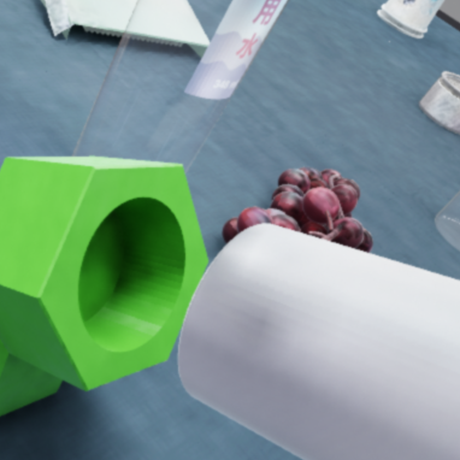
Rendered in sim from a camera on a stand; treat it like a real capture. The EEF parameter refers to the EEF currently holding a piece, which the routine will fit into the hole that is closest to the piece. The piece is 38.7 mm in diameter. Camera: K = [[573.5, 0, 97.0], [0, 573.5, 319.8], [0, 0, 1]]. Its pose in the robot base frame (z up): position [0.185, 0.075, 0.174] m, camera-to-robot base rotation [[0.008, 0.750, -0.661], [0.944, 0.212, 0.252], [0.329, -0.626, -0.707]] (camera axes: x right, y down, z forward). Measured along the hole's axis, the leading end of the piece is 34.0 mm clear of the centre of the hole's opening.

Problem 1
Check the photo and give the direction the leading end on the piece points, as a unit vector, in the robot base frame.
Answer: [-0.69, -0.58, -0.43]
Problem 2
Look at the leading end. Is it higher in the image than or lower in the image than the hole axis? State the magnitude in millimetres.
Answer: Lower, 2.0 mm
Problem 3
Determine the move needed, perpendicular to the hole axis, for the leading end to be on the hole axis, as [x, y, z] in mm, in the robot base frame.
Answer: [-3.9, 5.6, -1.0]
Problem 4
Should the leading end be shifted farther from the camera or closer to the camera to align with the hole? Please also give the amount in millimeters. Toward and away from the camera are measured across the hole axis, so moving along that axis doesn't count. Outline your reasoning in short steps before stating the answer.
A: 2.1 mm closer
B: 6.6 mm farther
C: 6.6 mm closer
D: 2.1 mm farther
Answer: Leading end at [235, 313], hole at [136, 276]
Gap along the axis ≈ 34.0 mm
Pushed straight in, it lands at [117, 279]
Its miss has a component of 17.2 px closer to the camera
Scale that way ≈ 2.61 px/mm
Offset = 17.2 / 2.61 = 6.6 mm
So: B
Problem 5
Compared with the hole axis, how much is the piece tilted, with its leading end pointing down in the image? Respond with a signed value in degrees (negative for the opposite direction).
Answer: -7
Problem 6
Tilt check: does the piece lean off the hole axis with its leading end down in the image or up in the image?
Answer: Up
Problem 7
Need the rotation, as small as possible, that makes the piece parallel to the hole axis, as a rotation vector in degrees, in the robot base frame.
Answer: [5, -6, 0]
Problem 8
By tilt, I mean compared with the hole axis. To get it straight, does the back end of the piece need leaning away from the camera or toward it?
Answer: Toward the camera
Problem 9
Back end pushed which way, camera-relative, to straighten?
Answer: Toward the camera.
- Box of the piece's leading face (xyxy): [175, 222, 286, 397]
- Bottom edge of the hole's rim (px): [115, 351]
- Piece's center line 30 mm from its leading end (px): [379, 375]
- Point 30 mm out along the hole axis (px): [237, 304]
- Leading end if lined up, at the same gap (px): [253, 308]
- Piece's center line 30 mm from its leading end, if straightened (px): [384, 356]
